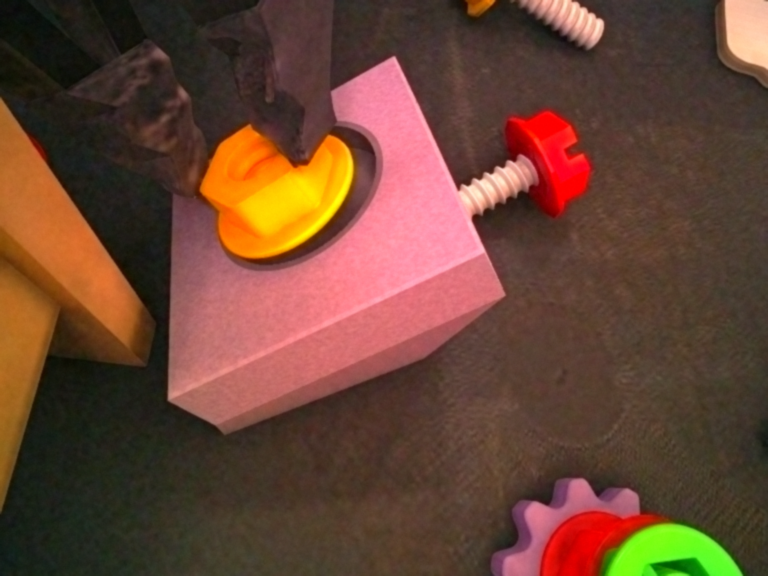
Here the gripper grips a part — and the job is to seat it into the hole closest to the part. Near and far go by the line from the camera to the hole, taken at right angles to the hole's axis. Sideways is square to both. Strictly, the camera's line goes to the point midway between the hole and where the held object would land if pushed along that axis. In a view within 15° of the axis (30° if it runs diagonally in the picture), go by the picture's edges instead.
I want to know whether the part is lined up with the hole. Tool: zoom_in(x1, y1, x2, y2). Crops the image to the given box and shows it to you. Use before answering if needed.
zoom_in(160, 60, 490, 390)
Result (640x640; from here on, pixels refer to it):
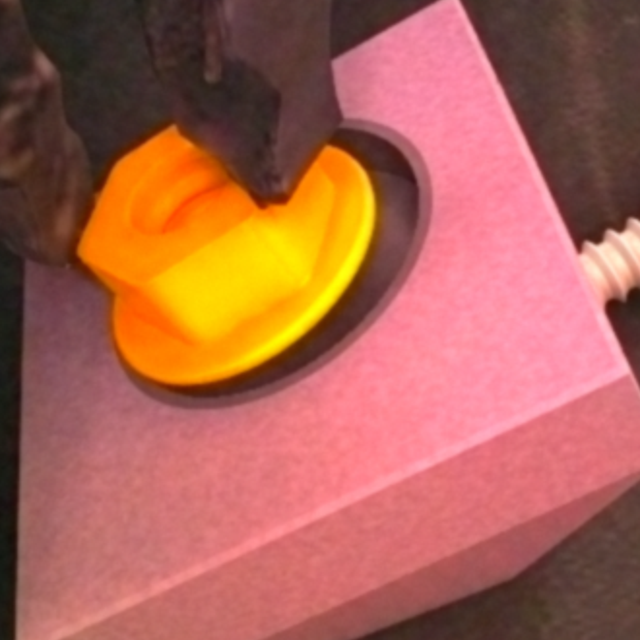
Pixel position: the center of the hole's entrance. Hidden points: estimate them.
(265, 254)
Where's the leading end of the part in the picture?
(245, 264)
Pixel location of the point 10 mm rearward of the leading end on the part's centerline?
(194, 204)
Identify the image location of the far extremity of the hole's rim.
(204, 183)
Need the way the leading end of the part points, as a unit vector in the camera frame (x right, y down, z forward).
[0.42, 0.52, 0.74]
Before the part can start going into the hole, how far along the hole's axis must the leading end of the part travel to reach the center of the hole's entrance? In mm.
3.2 mm
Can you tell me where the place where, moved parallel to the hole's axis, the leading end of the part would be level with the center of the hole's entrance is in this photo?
(260, 281)
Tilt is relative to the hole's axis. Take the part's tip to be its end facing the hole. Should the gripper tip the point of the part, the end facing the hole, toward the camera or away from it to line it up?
Away from it
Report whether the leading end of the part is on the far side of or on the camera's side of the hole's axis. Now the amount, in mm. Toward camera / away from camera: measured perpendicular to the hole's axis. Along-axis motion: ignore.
camera's side, 3.3 mm
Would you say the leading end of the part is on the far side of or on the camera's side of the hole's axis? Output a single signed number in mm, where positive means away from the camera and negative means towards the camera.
-3.3
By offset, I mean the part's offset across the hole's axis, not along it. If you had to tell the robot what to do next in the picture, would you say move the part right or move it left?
I'd say move it right.
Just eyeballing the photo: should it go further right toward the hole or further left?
It should go further right.
